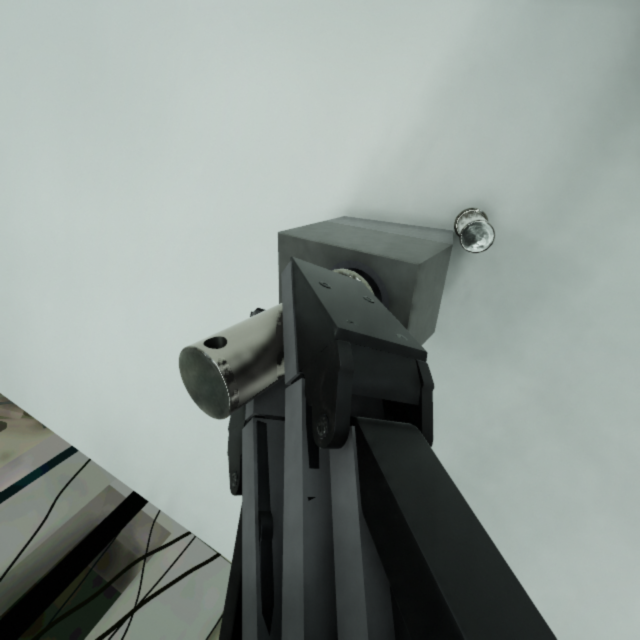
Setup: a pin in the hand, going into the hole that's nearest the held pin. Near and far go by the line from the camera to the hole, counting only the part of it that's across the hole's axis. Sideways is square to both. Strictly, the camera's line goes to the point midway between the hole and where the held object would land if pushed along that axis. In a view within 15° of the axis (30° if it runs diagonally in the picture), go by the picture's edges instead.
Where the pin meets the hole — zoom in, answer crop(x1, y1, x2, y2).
crop(80, 160, 470, 550)
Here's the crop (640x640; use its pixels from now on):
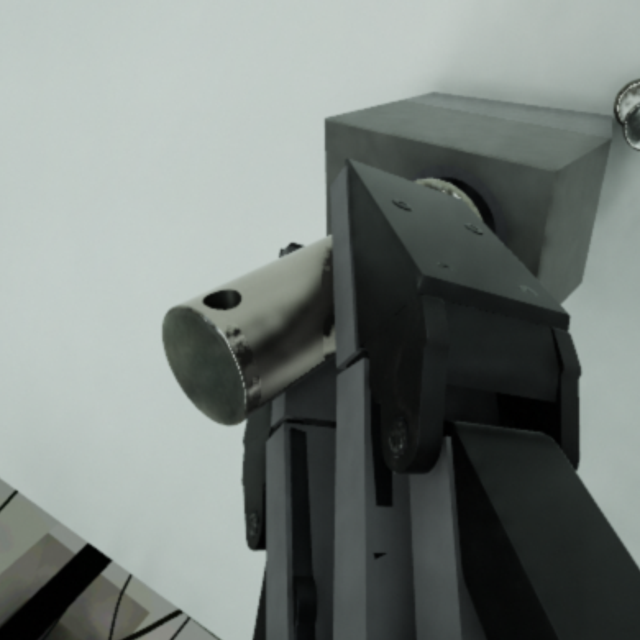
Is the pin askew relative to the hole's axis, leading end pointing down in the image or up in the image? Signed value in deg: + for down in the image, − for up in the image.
0
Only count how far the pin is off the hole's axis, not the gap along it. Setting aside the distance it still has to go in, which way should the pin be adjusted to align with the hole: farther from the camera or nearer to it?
Farther
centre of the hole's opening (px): (449, 227)
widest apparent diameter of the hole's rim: 103 px
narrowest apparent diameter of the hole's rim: 83 px
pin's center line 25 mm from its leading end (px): (370, 271)
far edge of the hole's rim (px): (415, 247)
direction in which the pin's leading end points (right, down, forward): [0.60, -0.34, 0.73]
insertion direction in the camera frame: [0.59, -0.34, 0.73]
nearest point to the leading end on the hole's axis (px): (411, 249)
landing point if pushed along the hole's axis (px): (476, 211)
